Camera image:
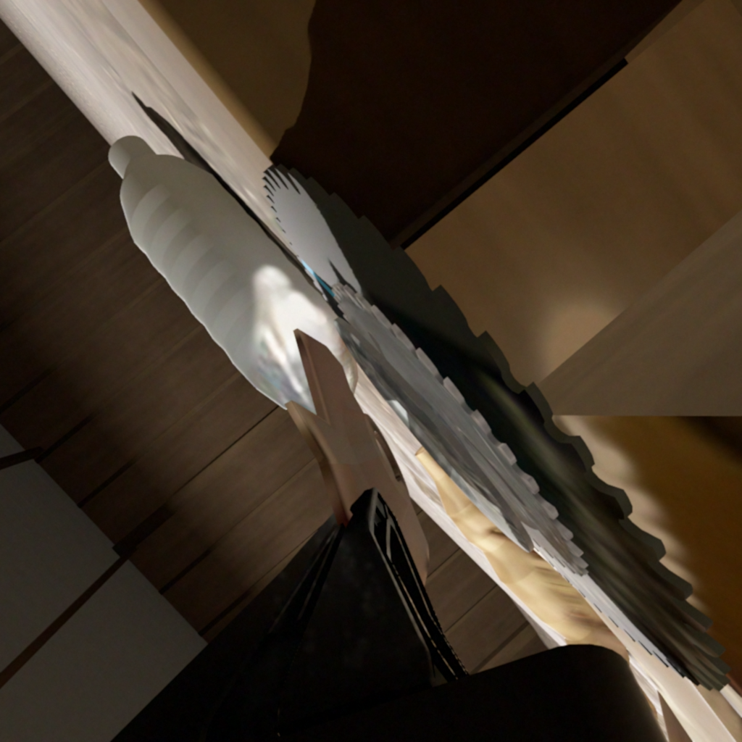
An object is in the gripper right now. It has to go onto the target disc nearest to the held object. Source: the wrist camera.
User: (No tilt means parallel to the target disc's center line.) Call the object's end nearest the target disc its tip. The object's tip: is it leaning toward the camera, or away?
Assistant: toward

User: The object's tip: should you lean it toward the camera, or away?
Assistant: away

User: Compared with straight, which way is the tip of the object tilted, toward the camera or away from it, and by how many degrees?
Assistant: Toward the camera, 6°

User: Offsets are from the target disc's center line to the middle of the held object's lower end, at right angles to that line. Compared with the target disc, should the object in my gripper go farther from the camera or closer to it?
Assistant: It should go closer to the camera.

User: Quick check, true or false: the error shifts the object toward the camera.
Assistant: False

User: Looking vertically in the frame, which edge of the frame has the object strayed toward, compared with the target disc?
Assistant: The top edge

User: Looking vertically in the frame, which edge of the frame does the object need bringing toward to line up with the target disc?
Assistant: The bottom edge

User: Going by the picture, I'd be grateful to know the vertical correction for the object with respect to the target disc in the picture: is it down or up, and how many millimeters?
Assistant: Down, 6.4 mm

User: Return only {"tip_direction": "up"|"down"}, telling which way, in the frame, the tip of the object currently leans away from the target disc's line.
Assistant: {"tip_direction": "down"}

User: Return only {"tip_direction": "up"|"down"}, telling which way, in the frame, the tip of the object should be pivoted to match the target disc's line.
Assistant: {"tip_direction": "up"}

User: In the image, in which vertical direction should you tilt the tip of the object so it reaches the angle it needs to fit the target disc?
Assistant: Up
